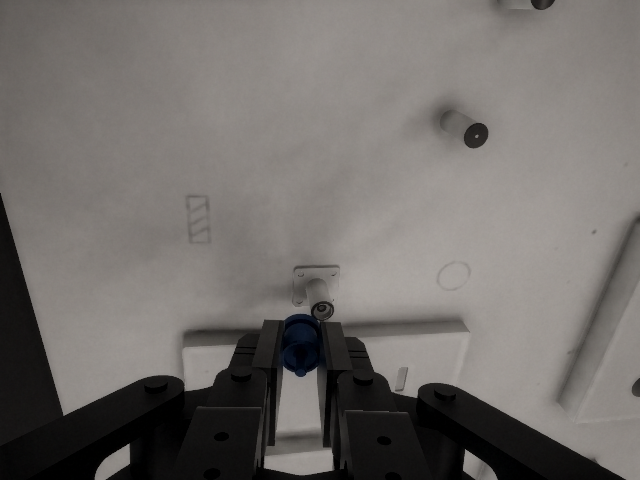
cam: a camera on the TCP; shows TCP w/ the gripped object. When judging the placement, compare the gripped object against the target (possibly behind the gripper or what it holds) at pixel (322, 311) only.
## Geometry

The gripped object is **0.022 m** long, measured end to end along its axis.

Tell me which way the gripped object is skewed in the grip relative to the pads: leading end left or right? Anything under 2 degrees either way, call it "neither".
neither
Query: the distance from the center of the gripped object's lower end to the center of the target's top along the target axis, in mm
2 mm
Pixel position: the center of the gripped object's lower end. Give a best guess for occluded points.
(300, 330)
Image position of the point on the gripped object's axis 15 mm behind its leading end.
(300, 357)
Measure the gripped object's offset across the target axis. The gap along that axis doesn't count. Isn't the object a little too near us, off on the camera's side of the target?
No
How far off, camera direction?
4 mm too far from the camera.
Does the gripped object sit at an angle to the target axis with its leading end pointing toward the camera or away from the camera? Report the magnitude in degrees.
away, 5 degrees
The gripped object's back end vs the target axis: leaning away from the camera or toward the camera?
toward
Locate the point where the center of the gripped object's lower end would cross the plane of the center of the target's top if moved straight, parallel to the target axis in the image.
(300, 326)
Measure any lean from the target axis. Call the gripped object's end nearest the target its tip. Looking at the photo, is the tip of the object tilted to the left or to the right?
To the right.
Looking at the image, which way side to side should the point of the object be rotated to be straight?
Left
